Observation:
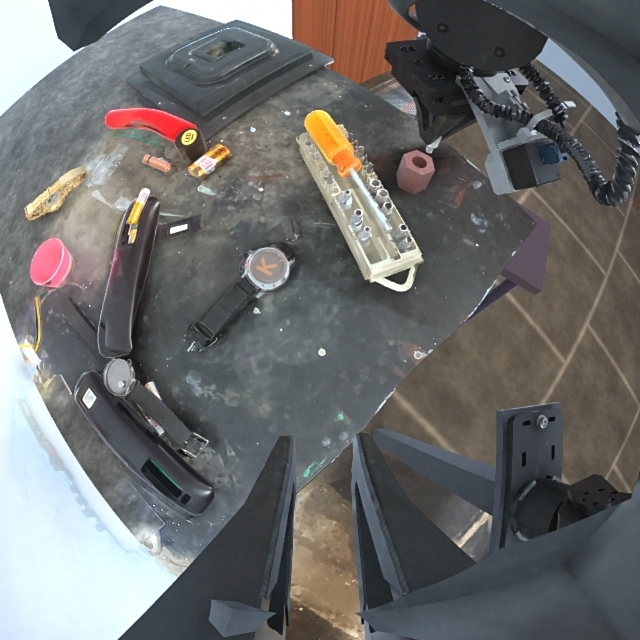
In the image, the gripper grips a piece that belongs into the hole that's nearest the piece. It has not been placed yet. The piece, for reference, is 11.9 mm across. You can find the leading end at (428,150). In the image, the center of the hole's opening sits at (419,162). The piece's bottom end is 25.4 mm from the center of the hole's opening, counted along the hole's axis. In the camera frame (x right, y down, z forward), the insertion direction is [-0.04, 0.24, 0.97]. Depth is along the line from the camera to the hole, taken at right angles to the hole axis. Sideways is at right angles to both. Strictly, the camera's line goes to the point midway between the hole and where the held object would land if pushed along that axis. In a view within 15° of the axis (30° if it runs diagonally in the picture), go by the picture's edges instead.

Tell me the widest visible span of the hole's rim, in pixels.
16
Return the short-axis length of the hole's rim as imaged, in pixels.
11
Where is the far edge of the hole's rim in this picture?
(421,157)
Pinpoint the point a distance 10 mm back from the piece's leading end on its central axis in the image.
(431,144)
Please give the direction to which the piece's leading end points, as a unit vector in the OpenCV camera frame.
[-0.02, 0.22, 0.98]
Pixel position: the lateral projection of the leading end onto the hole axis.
(426,146)
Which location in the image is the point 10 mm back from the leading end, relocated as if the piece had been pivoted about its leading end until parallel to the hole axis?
(431,144)
